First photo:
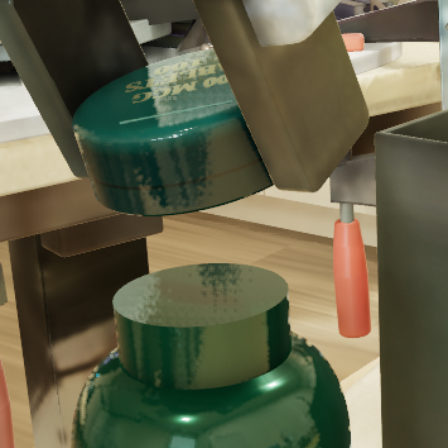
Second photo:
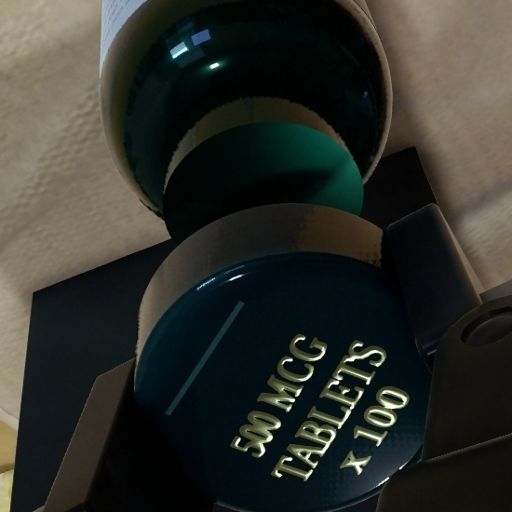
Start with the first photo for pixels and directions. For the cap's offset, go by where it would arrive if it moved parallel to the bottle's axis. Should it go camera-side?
Yes.
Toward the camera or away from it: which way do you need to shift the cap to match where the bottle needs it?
Toward
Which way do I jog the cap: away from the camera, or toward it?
toward
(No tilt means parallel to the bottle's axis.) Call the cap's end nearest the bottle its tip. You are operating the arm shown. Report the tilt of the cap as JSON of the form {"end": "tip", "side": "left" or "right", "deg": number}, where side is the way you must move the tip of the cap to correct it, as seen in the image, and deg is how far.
{"end": "tip", "side": "left", "deg": 12}
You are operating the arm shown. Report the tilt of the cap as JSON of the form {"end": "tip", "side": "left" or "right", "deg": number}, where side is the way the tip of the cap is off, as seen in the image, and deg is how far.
{"end": "tip", "side": "right", "deg": 12}
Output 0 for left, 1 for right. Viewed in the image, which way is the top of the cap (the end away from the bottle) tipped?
0
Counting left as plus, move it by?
3 mm
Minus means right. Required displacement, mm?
3 mm
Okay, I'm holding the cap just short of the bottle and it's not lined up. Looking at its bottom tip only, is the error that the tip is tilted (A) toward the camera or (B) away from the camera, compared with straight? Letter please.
B
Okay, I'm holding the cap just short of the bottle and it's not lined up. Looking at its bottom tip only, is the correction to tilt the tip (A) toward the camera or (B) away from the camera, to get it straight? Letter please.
A
